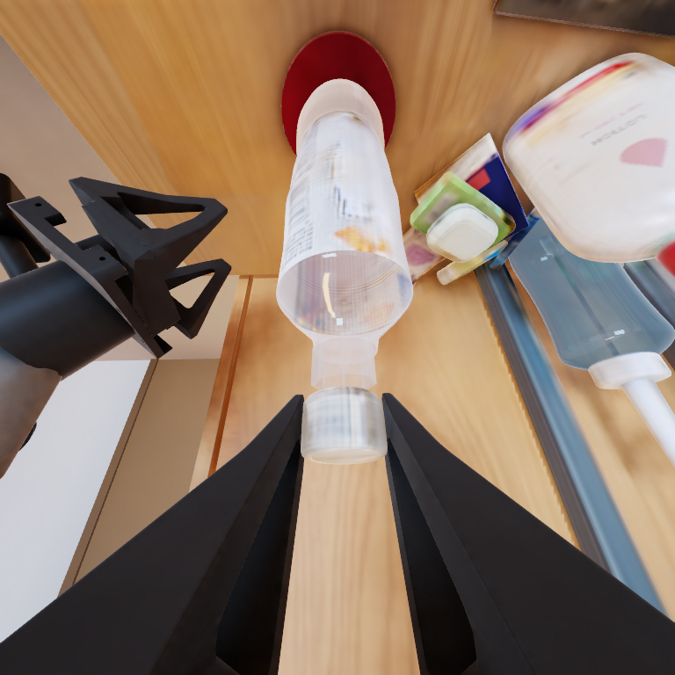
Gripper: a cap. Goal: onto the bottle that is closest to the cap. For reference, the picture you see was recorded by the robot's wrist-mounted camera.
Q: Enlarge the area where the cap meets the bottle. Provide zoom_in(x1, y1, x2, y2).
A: zoom_in(250, 310, 410, 470)
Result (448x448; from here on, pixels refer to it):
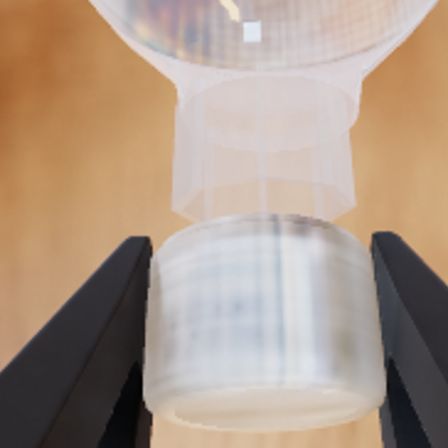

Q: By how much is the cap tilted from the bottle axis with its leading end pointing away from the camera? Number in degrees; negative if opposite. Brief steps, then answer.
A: If it were straight, the cap would be seen about 76° from end-on
It's seen about 67° from end-on
Its back end leans 76 - 67 = 9° nearer to the camera, so its leading end points further from the camera
Answer: 9

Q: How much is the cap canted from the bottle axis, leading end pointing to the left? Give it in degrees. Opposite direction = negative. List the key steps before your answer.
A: Leading end at [260, 254]
10 mm back along its center line: [262, 330]
If it were straight, that would be at [262, 332]
The difference has a component of 0.8 px to the right
At about 7.93 px/mm, that's 0.8 / 7.93 = 0.1 mm
Its back end leans asin(0.1 / 10) = 1° that way, so its leading end points to the left
Answer: 1

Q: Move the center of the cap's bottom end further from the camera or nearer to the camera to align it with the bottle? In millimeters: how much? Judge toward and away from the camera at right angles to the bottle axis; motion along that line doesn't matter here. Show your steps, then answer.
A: Leading end at [260, 254], bottle at [263, 208]
Gap along the axis ≈ 4.8 mm
Pushed straight on, it lands at [260, 219]
Its miss has a component of 11.0 px further from the camera
Scale that way ≈ 2.3 px/mm
Offset = 11.0 / 2.3 = 4.8 mm
Answer: nearer, 4.8 mm

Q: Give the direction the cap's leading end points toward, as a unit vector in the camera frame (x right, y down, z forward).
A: [-0.01, -0.80, 0.60]
